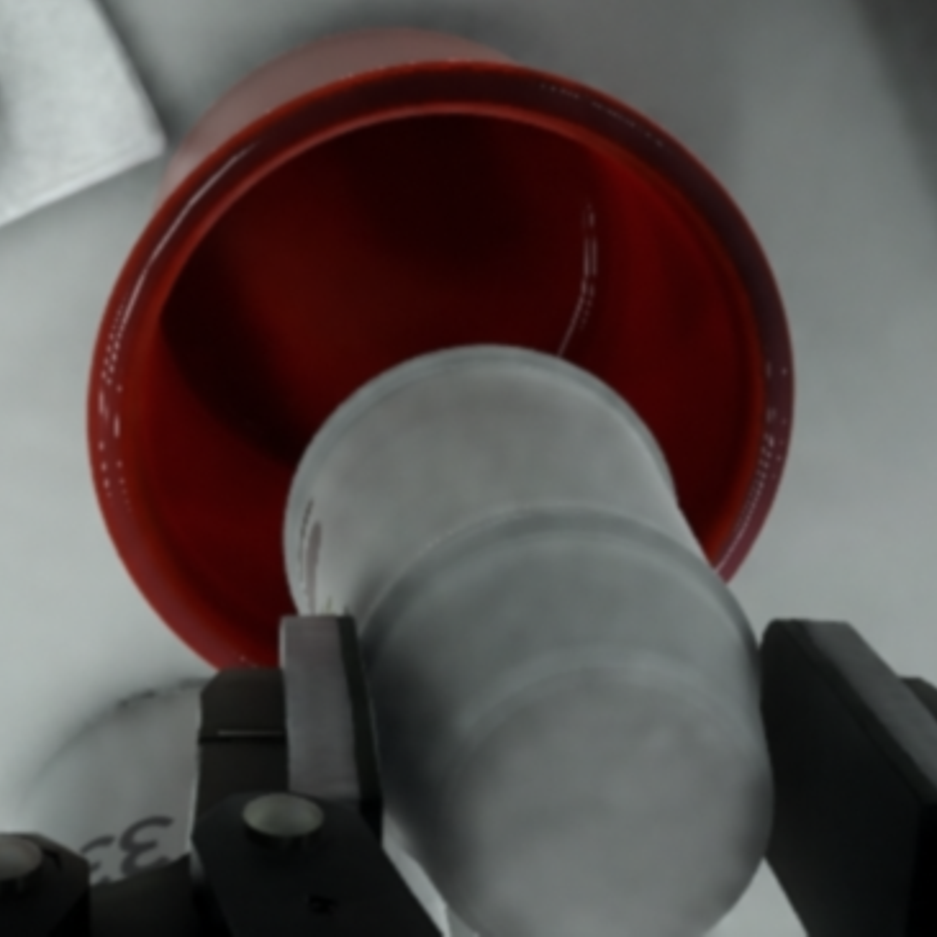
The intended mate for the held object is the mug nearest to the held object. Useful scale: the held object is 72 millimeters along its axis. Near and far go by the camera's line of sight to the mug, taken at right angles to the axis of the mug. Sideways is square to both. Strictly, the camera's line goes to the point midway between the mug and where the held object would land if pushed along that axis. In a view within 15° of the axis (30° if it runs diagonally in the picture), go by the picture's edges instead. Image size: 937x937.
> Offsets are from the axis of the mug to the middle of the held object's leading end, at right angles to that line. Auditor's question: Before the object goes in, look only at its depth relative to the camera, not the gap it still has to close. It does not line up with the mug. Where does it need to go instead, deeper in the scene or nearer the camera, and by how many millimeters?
Nearer the camera, 4.8 mm

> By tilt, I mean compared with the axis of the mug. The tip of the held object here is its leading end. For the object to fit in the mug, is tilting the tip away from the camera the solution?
No
